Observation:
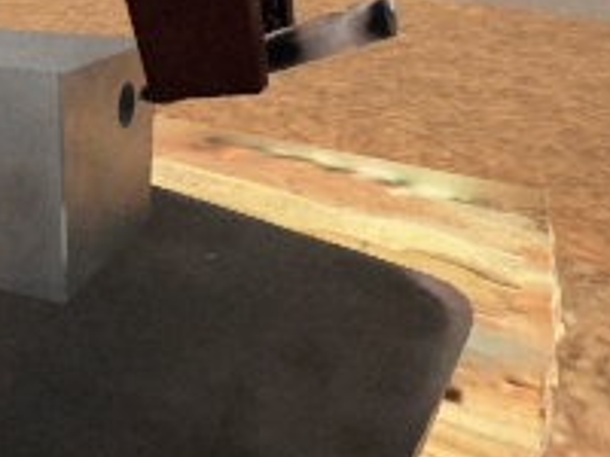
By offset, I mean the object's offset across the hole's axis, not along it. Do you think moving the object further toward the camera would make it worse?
Yes
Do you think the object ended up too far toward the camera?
Yes
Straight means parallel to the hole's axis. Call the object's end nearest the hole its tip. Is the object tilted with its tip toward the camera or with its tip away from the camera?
It's tilted 17.6° with its tip away from the camera.
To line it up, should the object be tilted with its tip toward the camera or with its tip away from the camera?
Tilt it 17.6° with its tip toward the camera.
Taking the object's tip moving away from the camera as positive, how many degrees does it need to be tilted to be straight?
-17.6°
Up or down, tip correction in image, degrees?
Up 18.5°
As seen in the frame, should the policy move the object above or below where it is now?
Below
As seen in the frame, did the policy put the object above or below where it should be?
Above
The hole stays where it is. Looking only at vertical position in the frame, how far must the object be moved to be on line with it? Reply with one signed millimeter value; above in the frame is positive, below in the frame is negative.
-2 mm
